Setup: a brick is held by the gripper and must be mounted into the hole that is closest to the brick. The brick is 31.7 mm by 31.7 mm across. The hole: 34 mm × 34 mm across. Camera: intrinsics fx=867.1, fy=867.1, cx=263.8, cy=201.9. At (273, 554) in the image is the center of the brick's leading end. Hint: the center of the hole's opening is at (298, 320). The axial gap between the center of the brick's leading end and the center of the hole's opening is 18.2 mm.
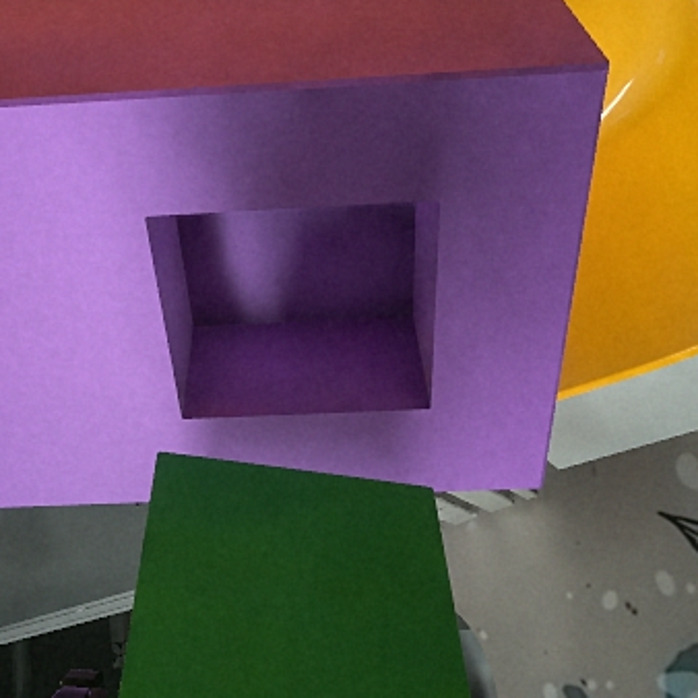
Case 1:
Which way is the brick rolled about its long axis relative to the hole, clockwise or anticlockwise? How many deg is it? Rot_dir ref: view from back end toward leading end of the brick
clockwise, 14°

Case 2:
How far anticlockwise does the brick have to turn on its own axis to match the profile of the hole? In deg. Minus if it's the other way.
+14

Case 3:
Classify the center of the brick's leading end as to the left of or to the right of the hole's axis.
left

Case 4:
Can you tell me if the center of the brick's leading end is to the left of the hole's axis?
yes

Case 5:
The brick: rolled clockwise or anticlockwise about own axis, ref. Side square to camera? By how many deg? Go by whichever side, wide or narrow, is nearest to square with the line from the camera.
clockwise, 10°

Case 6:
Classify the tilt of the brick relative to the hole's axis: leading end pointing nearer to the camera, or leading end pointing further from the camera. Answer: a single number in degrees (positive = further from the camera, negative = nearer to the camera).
+1

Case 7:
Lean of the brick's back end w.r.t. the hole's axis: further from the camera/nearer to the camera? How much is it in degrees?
nearer, 1°

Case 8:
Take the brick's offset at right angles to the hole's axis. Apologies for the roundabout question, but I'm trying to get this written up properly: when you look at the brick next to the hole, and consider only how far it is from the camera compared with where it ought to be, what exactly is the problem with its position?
It's too far from the camera

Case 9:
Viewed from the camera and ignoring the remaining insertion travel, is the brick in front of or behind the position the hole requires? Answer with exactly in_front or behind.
behind
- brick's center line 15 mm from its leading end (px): (271, 677)
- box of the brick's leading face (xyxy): [132, 449, 434, 642]
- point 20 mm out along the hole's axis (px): (302, 446)
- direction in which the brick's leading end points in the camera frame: [0.02, -0.54, 0.84]
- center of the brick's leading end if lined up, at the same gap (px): (301, 432)
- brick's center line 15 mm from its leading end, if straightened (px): (272, 679)
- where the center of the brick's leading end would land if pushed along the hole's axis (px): (273, 438)
